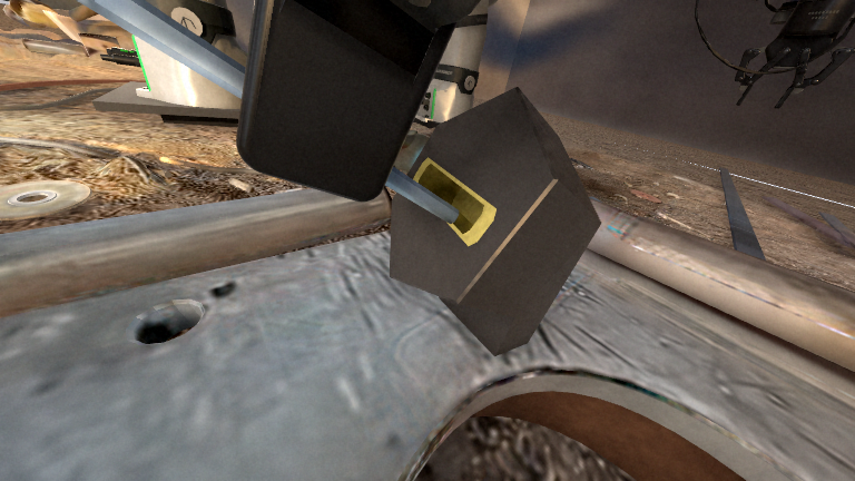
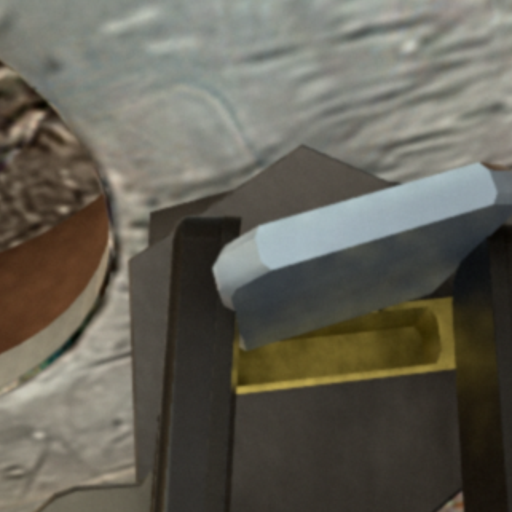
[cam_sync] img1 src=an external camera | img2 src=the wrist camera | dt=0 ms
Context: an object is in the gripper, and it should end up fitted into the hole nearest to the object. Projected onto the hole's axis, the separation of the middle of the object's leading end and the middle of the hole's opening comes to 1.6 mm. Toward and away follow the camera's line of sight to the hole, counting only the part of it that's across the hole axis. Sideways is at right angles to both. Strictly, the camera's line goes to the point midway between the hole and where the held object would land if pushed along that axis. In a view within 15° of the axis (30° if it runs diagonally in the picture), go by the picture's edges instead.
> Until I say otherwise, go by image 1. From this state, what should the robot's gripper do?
Tilt the object's back end 4° toward the bottom of the picture, pivoting on its leading end. Turn it 11° clockwise, as seen from its back end. Move the object 4.6 mm toward the top of the picture and 3.1 mm toward the viewer. Then push it straight in.

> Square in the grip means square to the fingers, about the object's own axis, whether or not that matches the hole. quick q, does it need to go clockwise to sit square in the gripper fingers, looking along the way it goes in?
yes

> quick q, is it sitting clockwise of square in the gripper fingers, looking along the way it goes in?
no

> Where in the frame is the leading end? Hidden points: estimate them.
x=427, y=202

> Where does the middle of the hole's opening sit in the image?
x=444, y=193

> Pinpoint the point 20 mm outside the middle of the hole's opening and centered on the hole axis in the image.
x=383, y=157

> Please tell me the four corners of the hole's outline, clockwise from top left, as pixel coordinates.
x=429, y=162, x=486, y=207, x=465, y=236, x=416, y=184

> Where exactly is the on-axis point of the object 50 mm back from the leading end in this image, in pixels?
x=219, y=72

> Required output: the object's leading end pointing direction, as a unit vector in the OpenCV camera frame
[0.71, 0.35, 0.60]

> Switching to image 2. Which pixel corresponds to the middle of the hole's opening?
x=323, y=346

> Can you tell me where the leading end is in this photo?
x=336, y=308

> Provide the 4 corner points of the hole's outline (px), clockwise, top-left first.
x=202, y=330, x=435, y=305, x=443, y=362, x=206, y=390

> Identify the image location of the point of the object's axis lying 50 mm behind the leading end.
x=365, y=243

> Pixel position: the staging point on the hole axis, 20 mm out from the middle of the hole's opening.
x=331, y=321

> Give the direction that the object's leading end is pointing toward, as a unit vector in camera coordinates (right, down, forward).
[-0.09, 0.32, 0.94]

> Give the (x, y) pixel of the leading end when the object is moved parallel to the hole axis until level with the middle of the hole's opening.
x=335, y=310

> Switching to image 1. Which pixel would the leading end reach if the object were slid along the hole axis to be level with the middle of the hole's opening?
x=431, y=204
